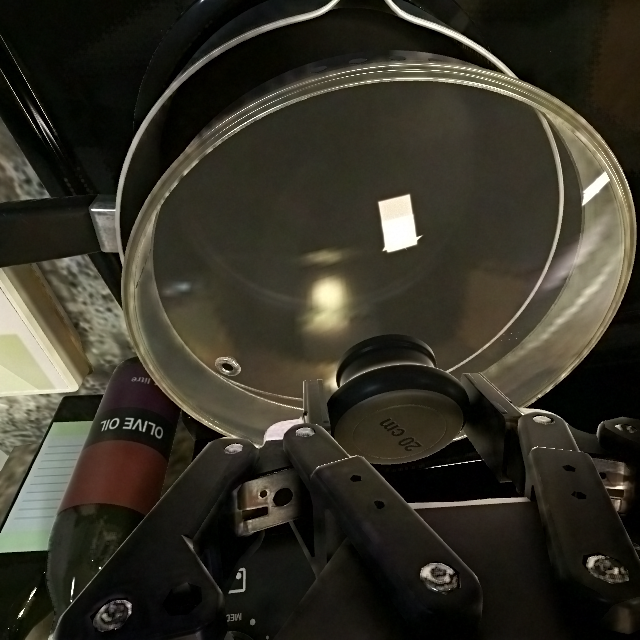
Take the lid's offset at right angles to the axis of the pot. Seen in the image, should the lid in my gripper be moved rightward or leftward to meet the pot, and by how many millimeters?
Leftward, 10.0 mm

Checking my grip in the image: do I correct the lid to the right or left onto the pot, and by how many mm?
Left, 10.0 mm

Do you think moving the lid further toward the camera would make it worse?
No

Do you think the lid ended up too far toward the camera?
No

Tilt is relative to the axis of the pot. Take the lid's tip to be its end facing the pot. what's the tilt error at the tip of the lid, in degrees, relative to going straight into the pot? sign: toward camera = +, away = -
+2°

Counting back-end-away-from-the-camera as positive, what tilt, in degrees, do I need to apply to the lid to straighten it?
-2 degrees
